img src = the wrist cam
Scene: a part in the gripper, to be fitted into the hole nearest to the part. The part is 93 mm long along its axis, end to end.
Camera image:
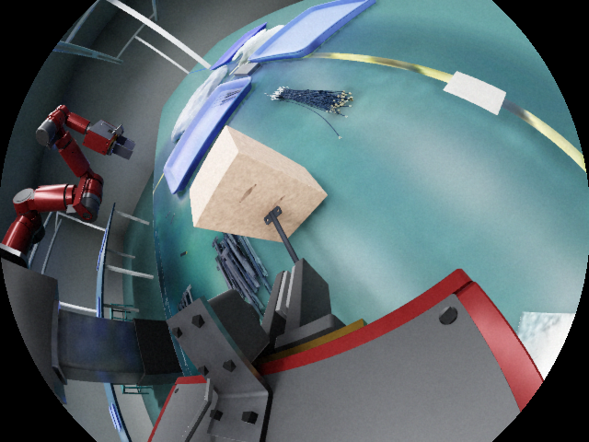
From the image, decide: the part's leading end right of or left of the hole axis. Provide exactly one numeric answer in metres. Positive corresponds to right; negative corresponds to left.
-0.008
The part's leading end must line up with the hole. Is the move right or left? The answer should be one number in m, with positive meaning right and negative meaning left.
+0.008
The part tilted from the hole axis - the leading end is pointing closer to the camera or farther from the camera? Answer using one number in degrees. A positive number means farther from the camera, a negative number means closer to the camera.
-10
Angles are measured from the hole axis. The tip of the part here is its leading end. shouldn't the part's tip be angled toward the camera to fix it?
no
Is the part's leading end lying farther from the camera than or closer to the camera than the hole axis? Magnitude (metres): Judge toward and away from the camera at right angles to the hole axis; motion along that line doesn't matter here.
Farther, 0.002 m
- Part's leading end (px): x=270, y=211
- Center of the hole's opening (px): x=277, y=203
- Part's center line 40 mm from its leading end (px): x=292, y=253
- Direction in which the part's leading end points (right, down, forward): [-0.45, -0.79, 0.42]
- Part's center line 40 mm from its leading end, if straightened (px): x=290, y=249
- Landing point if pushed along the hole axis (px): x=269, y=209
